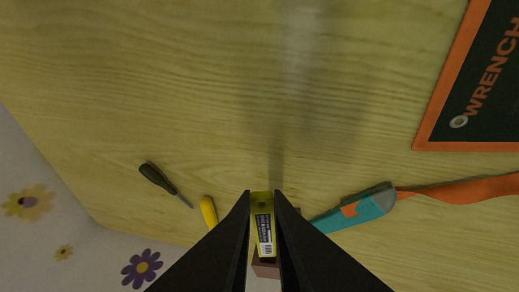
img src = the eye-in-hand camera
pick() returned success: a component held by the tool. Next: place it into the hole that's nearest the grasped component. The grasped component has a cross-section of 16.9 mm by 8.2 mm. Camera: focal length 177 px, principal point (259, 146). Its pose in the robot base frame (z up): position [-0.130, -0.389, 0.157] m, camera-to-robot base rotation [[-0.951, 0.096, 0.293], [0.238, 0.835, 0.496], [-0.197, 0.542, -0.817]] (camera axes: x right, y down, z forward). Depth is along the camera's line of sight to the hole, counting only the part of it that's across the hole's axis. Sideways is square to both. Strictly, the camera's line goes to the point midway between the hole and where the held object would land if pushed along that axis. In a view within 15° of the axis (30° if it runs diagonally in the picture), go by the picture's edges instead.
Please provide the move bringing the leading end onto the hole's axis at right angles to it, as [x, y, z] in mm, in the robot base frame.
[3.8, 0.0, -3.2]
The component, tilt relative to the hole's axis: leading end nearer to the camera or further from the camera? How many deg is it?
14° further
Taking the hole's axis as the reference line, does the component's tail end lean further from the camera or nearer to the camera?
nearer
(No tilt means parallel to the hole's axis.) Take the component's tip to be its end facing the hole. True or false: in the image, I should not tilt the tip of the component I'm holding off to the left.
True
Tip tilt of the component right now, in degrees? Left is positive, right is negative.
+5°
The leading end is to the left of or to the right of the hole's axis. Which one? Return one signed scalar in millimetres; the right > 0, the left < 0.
2
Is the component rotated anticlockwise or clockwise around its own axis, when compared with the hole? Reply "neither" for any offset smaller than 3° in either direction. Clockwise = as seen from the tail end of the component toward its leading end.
anticlockwise
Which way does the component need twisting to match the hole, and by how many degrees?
Clockwise, 11°
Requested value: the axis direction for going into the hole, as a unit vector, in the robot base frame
[0.00, 1.00, 0.00]
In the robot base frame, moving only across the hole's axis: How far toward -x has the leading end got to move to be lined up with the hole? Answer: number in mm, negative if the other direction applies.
-4
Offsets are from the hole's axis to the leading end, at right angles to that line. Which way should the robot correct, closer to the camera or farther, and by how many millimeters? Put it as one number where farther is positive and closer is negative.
+5 mm
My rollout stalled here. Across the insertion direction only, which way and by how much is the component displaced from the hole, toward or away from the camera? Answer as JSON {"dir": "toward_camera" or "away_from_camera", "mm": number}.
{"dir": "toward_camera", "mm": 5}
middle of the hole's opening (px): (268, 258)
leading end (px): (267, 252)
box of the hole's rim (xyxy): [259, 253, 276, 264]
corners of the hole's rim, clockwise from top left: (260, 253), (276, 254), (275, 264), (259, 262)
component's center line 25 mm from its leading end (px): (266, 243)
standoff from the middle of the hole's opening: 18 mm
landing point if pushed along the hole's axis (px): (271, 262)
